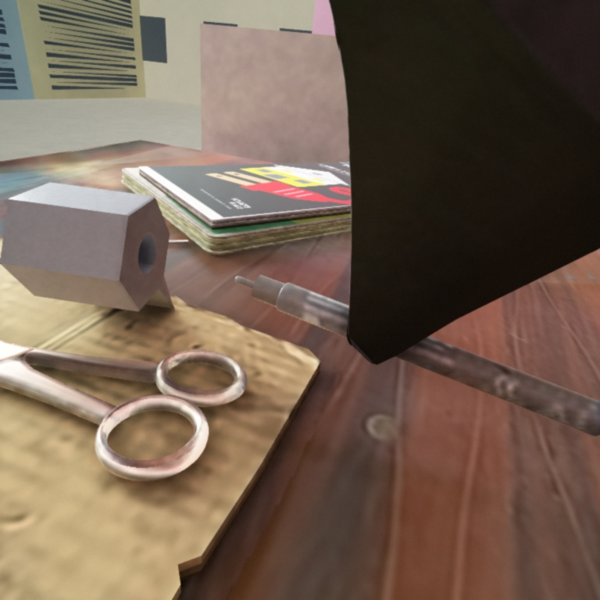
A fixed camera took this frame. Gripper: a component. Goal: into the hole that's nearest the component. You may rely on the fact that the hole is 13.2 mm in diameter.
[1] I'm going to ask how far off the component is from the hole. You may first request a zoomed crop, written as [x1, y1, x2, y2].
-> [30, 180, 300, 450]
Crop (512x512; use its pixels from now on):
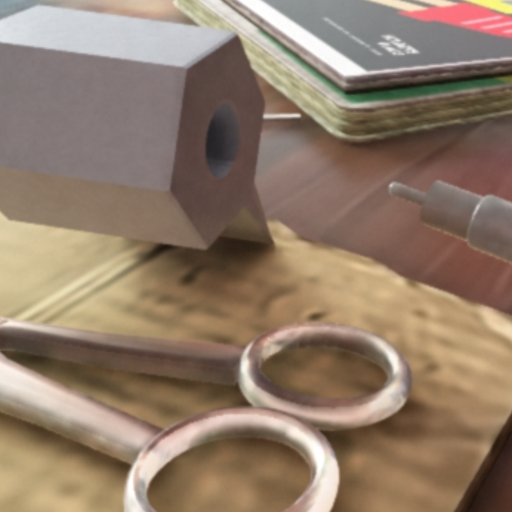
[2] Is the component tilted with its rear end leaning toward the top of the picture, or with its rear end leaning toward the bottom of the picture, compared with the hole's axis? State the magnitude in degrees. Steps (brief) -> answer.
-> Leading end at [389, 186]
10 mm back along its center line: [442, 207]
If it were straight, that would be at [447, 195]
The difference has a component of 12.6 px toward the bottom of the picture
At about 5.94 px/mm, that's 12.6 / 5.94 = 2.1 mm
Its rear end leans asin(2.1 / 10) = 12° that way, so its leading end points toward the top of the picture
Answer: Down, 12°
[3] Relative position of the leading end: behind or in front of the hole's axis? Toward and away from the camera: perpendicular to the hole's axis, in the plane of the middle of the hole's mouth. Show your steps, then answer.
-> Leading end at [389, 186], hole at [223, 141]
Gap along the axis ≈ 30.4 mm
Pushed straight in, it lands at [216, 162]
Its miss has a component of 3.8 px toward the viewer
Scale that way ≈ 2.52 px/mm
Offset = 3.8 / 2.52 = 1.5 mm
Answer: In front
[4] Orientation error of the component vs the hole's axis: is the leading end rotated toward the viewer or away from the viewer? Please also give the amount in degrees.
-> Away, 10°
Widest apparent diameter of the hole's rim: 76 px
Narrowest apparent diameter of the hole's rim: 33 px
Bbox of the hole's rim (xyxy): [205, 103, 239, 178]
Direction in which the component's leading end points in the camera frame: [-0.91, -0.35, 0.21]
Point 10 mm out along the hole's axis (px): [279, 149]
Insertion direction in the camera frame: [-0.99, -0.14, 0.05]
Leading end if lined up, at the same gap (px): [394, 165]
